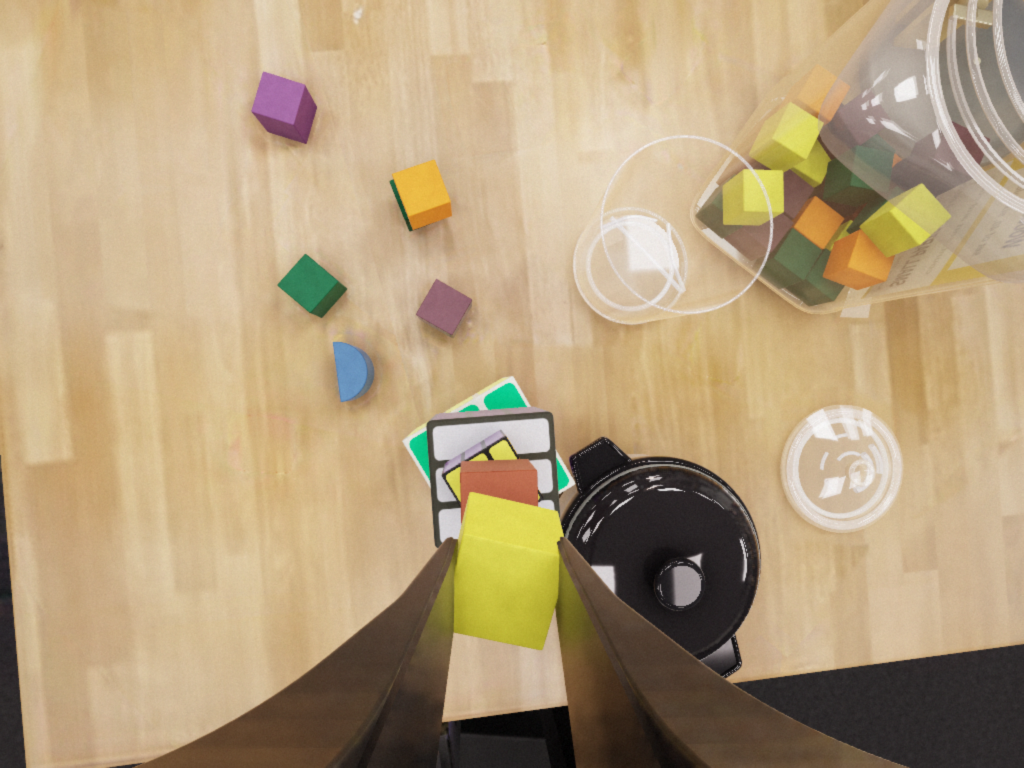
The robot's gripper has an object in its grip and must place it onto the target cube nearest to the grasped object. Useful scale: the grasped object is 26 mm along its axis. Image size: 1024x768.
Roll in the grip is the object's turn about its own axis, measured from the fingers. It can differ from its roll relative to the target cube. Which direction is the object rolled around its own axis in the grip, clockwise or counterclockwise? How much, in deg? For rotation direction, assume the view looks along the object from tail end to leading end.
clockwise, 13.2 degrees

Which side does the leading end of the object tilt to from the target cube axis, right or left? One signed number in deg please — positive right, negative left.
3.7

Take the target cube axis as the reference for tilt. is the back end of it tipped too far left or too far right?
left

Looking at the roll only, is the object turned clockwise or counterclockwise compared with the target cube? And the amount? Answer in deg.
clockwise, 14.8 degrees

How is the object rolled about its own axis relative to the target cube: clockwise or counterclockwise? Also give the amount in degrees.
clockwise, 14.8 degrees

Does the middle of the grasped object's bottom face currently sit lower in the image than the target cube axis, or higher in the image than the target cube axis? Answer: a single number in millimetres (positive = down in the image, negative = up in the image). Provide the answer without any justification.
3.4

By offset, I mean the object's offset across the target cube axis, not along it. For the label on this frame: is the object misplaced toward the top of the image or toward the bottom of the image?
Bottom

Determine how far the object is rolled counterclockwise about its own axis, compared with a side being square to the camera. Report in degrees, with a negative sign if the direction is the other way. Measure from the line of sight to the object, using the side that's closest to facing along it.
-14.1

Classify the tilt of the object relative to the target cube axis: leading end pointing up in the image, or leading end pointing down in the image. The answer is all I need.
up

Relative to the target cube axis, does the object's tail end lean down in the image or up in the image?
down

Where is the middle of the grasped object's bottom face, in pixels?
[503, 541]

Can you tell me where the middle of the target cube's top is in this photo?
[500, 510]

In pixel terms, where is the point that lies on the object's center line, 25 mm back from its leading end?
[503, 593]

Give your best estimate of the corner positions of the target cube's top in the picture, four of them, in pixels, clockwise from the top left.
[459, 472], [538, 469], [540, 547], [461, 551]

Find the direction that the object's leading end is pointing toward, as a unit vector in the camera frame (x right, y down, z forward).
[-0.02, -0.19, 0.98]

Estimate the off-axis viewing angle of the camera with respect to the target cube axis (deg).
14.3 degrees

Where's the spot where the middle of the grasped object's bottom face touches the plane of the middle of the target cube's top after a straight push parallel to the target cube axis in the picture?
[498, 520]

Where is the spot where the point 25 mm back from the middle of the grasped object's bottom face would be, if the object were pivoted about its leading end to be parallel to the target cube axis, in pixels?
[510, 574]

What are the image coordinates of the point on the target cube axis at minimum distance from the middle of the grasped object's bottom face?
[504, 529]

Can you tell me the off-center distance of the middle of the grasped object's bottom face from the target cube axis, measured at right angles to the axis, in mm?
3.5 mm
